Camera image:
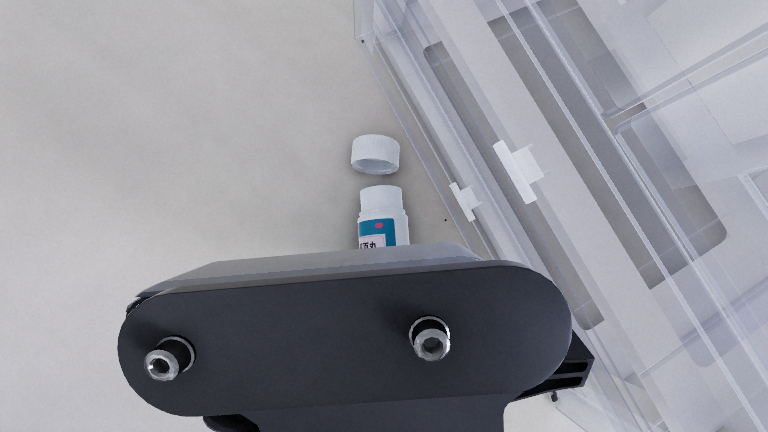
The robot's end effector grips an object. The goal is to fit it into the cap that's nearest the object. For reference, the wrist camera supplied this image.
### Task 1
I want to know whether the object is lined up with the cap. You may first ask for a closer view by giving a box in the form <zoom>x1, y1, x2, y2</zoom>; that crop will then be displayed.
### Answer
<zoom>310, 120, 440, 250</zoom>
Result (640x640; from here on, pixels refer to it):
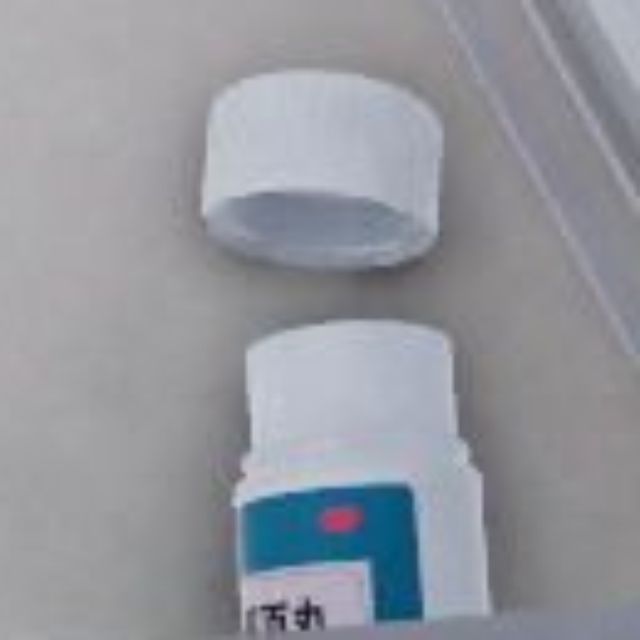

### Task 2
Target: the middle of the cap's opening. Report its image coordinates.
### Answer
(318, 231)

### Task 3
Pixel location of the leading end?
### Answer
(348, 350)

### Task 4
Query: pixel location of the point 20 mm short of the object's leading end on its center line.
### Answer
(357, 480)

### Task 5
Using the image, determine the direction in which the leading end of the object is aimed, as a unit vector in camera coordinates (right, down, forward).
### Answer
[-0.07, -0.98, 0.17]

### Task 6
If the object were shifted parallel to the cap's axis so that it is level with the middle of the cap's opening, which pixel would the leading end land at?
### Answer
(356, 237)

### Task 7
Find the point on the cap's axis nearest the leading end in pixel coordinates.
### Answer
(310, 345)

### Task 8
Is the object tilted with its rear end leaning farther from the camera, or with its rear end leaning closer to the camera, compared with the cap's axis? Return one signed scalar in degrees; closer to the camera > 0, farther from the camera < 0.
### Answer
1

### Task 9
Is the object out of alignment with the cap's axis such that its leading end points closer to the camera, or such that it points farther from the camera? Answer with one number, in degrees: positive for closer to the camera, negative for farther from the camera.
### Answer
-1

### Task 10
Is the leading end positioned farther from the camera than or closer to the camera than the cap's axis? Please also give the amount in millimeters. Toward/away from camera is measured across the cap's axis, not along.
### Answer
Hard to tell from this view: probably between 3.0 mm closer and 7.0 mm farther. A closer look or another angle would help.

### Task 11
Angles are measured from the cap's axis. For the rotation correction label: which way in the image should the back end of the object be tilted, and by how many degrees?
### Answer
Left, 7°

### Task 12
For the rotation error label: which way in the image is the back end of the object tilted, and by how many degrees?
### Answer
Right, 7°
